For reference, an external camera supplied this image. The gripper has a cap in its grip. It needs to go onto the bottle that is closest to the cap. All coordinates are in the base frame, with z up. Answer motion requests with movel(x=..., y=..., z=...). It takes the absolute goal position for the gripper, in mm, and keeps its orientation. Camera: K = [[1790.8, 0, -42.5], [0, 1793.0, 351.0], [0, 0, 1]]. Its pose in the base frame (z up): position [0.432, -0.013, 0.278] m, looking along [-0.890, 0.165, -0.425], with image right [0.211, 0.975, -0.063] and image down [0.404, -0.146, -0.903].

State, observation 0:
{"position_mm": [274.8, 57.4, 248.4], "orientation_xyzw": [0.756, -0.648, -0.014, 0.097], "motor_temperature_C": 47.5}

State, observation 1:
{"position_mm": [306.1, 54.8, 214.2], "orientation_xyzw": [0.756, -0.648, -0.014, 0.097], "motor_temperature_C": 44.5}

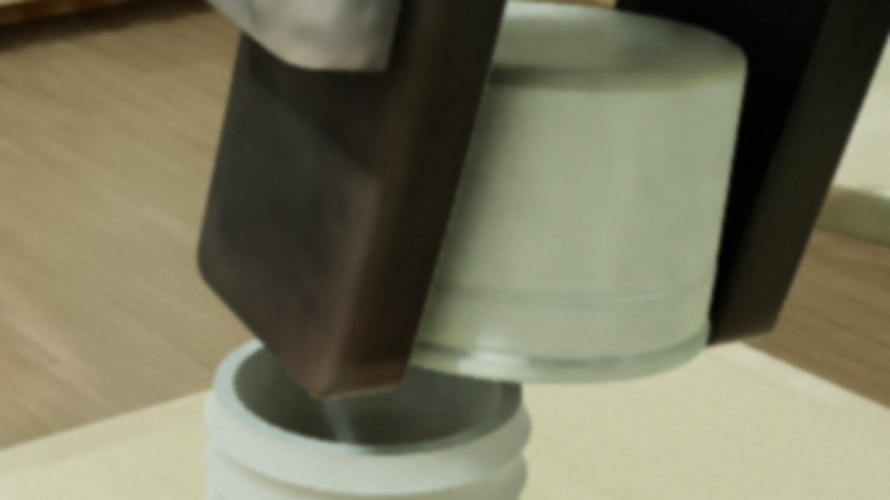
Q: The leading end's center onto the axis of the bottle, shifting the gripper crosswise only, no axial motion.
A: movel(x=305.4, y=43.6, z=214.2)
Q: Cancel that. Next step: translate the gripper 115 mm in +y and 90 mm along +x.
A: movel(x=396.1, y=169.8, z=214.2)
